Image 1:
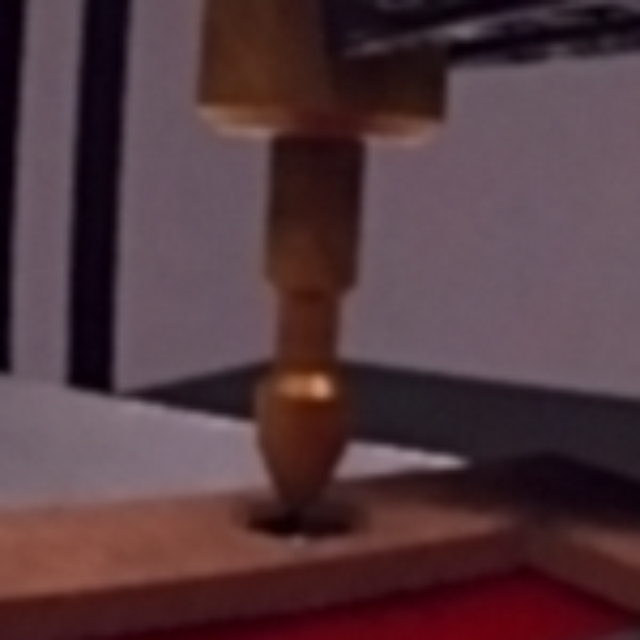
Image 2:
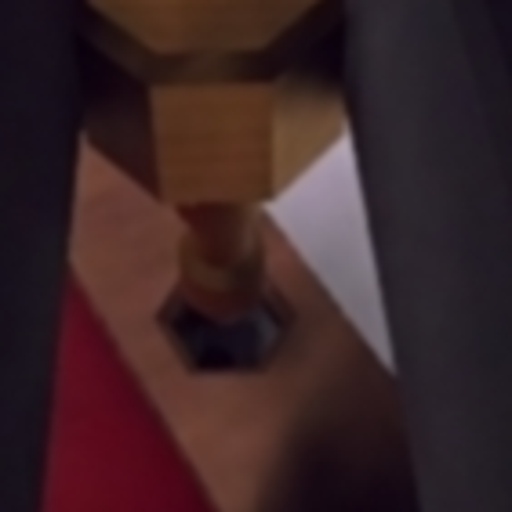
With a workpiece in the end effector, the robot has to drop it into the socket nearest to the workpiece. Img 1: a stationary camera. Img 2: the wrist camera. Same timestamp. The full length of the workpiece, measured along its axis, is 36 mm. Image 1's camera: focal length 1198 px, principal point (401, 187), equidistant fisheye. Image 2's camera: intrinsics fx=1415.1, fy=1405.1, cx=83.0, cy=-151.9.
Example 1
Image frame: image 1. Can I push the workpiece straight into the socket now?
Yes. It's lined up and straight, so push it straight in.
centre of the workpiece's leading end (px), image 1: (298, 504)
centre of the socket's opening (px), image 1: (299, 517)
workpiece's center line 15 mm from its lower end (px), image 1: (310, 272)
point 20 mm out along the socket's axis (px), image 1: (313, 206)
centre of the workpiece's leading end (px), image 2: (225, 309)
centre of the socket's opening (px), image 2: (225, 316)
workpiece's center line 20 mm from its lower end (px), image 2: (215, 142)
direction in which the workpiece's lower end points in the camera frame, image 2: [0.10, 0.74, 0.67]
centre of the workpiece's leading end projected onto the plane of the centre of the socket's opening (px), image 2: (225, 315)
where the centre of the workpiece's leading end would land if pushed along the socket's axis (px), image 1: (298, 517)
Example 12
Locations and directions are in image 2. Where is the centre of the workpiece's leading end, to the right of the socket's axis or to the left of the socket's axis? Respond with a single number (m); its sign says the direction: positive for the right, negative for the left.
0.0000
